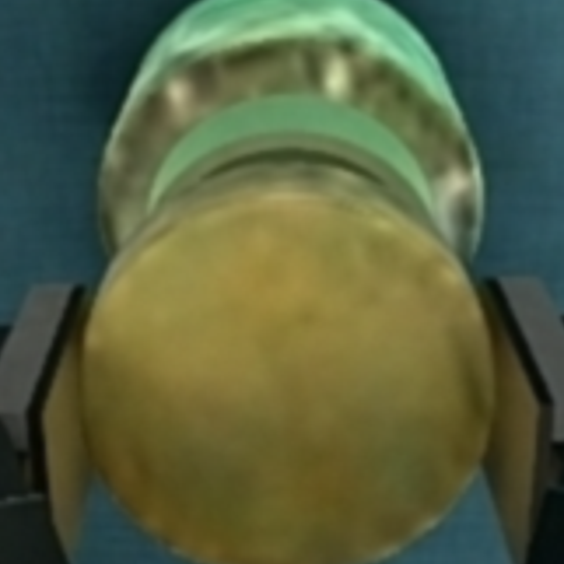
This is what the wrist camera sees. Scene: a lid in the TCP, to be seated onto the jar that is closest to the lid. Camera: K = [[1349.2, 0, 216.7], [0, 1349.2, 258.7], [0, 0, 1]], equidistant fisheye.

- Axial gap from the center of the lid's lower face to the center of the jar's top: 26.5 mm
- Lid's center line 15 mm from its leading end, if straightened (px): (284, 424)
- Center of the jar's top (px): (290, 271)
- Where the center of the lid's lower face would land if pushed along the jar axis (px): (287, 249)
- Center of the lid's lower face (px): (285, 352)
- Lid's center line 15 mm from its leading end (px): (287, 402)
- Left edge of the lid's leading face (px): (90, 350)
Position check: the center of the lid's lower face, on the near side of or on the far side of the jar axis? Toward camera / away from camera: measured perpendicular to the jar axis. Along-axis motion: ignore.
Near side
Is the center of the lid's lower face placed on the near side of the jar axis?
Yes
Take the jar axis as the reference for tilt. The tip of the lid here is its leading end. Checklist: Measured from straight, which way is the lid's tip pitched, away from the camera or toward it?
The tip is pitched 10° away from the camera.
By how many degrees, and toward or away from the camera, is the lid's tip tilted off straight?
10 degrees, away from the camera.
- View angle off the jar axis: 29 degrees
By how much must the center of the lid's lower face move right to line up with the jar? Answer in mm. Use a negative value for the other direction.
0.4
